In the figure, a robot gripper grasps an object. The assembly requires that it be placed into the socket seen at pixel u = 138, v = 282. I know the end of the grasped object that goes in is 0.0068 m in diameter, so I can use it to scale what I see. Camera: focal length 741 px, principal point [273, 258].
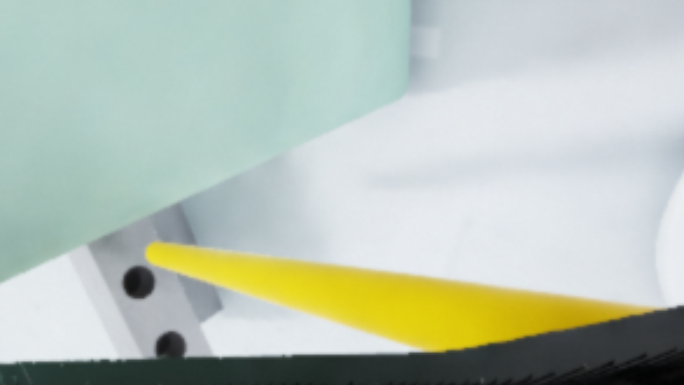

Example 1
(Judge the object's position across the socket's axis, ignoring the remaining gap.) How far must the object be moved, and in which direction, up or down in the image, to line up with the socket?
8.5 mm down
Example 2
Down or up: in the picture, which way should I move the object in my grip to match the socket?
down
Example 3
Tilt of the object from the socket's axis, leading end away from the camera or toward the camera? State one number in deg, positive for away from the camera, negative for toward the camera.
-5
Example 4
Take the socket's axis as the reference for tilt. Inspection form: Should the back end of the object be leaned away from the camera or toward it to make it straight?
The back end should be leaned 5° toward the camera.
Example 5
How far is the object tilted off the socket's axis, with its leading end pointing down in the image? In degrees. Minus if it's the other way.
-4
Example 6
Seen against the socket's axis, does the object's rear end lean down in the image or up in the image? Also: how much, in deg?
4° down
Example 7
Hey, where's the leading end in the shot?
[156, 253]
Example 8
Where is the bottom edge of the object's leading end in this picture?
[155, 265]
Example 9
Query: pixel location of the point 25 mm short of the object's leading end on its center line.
[196, 262]
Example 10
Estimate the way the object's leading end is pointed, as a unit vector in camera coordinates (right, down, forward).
[-0.51, -0.09, 0.86]
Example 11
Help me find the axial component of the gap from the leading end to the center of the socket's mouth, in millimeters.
16.3
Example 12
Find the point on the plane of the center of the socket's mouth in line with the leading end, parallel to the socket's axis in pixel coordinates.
[139, 252]
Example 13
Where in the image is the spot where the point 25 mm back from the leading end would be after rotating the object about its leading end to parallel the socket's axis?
[189, 254]
